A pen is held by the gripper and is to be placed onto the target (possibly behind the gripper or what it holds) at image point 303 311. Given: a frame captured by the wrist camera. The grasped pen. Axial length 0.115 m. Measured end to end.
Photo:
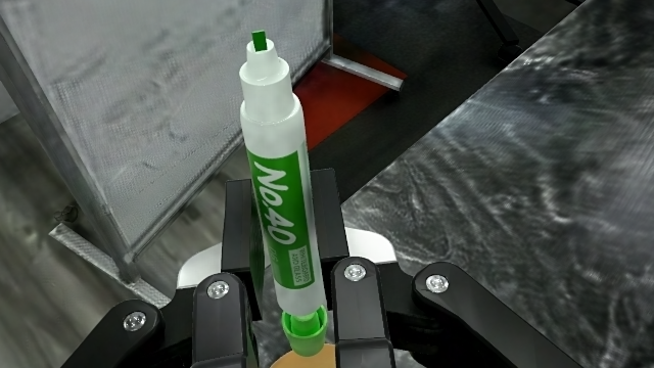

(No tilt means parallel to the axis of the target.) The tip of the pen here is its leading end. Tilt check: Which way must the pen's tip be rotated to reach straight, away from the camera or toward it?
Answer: The tip must be rotated 4° away from the camera.
